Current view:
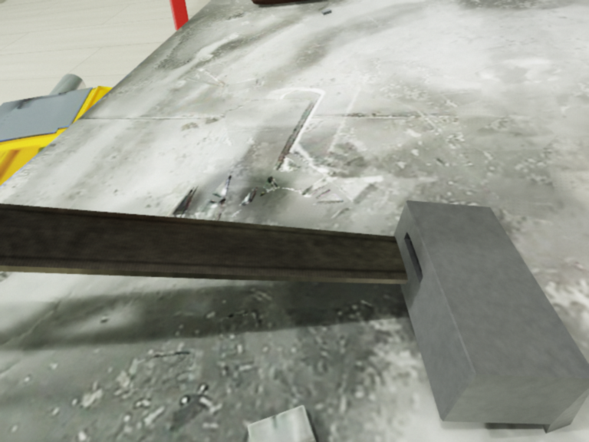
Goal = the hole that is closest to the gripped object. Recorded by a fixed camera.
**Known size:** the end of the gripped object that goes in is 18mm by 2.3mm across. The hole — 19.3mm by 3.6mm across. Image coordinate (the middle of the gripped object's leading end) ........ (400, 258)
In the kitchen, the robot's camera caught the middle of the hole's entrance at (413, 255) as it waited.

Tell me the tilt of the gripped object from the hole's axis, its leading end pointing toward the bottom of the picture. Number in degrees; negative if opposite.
0
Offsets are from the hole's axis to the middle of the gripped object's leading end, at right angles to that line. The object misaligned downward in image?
Yes
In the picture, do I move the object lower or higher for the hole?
Move it higher in the picture.
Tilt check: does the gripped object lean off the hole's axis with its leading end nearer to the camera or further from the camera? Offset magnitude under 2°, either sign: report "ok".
ok
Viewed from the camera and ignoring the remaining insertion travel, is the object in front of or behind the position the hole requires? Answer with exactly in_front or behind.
in_front
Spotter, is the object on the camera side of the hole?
Yes
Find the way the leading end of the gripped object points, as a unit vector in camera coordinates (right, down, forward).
[0.99, 0.07, 0.12]
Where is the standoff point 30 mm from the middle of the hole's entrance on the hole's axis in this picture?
(313, 249)
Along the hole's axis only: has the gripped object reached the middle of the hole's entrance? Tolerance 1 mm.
No
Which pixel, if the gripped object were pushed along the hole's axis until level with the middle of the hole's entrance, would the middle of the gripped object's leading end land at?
(415, 259)
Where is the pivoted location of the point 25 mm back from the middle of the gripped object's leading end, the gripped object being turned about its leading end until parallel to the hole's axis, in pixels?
(316, 253)
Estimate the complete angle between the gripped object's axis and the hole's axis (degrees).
1
